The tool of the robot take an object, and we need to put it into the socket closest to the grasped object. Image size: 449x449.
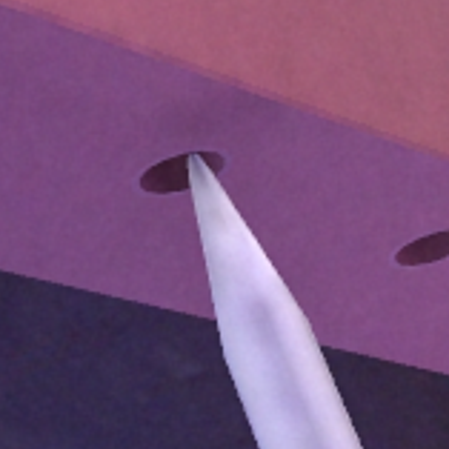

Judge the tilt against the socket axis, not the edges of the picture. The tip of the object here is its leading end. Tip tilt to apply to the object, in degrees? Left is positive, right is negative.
-4°
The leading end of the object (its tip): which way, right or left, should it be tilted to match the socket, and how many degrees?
Right, 4°
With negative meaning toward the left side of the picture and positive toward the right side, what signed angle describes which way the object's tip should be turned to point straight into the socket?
+4°
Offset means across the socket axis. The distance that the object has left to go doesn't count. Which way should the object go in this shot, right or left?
It should go left.
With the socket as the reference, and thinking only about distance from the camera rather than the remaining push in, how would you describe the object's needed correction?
Further from the camera
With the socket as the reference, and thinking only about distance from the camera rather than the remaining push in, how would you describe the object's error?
Closer to the camera than the target
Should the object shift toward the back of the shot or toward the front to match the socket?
Toward the back
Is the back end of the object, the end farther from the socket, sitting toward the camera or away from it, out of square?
Toward the camera
